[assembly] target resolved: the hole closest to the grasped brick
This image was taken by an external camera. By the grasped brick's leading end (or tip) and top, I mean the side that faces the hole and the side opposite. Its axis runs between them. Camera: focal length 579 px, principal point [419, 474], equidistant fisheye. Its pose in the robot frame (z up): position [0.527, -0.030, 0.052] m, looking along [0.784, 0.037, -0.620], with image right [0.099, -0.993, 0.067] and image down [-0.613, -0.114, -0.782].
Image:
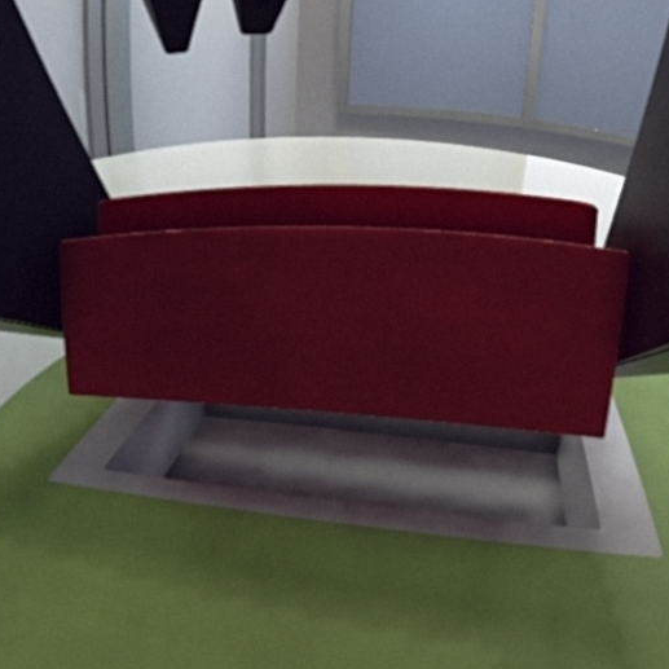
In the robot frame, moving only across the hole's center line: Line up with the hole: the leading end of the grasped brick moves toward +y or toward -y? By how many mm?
-y, 2.4 mm
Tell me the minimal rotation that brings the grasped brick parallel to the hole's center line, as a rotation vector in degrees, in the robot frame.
[2, -17, 0]
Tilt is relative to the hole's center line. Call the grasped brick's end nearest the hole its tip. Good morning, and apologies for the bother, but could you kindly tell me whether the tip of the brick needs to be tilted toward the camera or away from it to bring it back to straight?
Away
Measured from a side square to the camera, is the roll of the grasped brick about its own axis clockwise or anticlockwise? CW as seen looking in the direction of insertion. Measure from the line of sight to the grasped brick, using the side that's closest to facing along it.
Clockwise
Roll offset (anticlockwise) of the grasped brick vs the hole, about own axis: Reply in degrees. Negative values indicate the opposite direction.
-2
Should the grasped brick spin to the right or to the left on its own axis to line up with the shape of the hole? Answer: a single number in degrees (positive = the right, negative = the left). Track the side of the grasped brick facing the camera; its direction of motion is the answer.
2
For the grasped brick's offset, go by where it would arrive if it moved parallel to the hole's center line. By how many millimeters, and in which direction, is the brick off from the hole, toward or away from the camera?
1.2 mm toward the camera
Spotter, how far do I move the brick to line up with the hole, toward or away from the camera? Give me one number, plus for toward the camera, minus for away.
-1.2 mm
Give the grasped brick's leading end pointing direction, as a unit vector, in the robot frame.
[-0.29, -0.03, -0.96]
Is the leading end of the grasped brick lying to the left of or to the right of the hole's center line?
Left
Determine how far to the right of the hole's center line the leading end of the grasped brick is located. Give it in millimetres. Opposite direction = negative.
-2.7
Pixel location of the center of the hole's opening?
[358, 425]
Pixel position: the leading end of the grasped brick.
[338, 380]
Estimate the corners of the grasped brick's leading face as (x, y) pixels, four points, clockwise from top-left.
[66, 395], [182, 350], [566, 378], [605, 440]
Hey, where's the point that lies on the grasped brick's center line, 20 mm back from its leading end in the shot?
[343, 226]
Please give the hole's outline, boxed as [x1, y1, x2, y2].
[102, 356, 601, 530]
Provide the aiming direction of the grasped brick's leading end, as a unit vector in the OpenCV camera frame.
[-0.06, 0.93, 0.37]
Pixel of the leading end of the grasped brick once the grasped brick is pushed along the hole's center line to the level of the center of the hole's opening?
[338, 430]
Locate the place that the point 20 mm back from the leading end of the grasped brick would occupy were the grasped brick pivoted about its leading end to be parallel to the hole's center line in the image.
[338, 231]
